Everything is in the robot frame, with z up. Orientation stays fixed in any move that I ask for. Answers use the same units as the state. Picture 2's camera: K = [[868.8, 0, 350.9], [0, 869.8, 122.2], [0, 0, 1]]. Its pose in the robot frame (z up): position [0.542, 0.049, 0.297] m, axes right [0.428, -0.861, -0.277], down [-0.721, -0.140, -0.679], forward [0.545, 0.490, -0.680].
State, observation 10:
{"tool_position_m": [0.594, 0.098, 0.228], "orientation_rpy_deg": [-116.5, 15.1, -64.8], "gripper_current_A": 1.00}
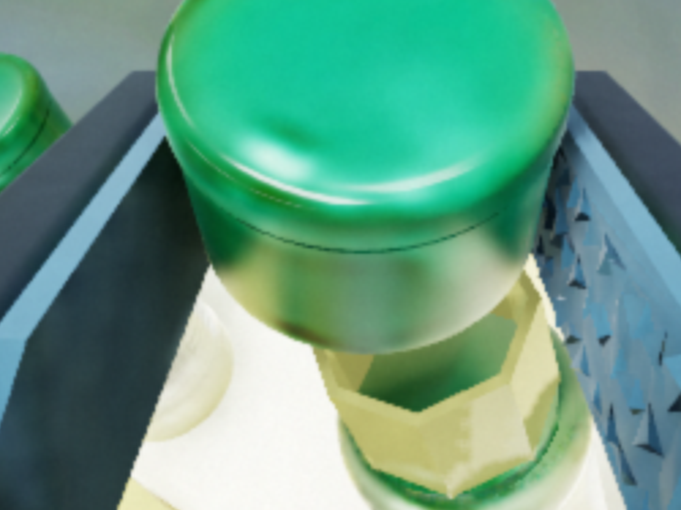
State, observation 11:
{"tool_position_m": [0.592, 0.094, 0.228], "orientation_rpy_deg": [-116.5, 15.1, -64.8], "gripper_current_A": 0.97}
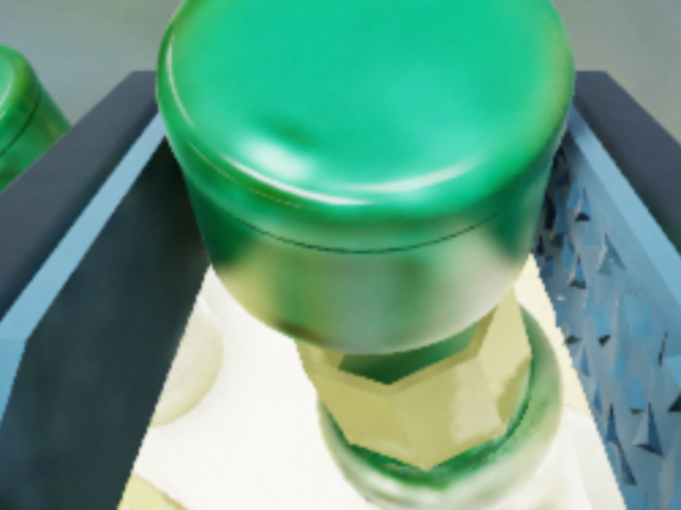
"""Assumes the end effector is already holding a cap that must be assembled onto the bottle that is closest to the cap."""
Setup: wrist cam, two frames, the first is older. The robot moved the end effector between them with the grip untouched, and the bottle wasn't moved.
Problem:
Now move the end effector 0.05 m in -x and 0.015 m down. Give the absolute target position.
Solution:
[0.542, 0.094, 0.213]
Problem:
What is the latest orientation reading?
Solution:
[-116.5, 15.1, -64.8]
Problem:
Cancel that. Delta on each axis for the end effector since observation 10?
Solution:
[-0.002, -0.004, 0.000]
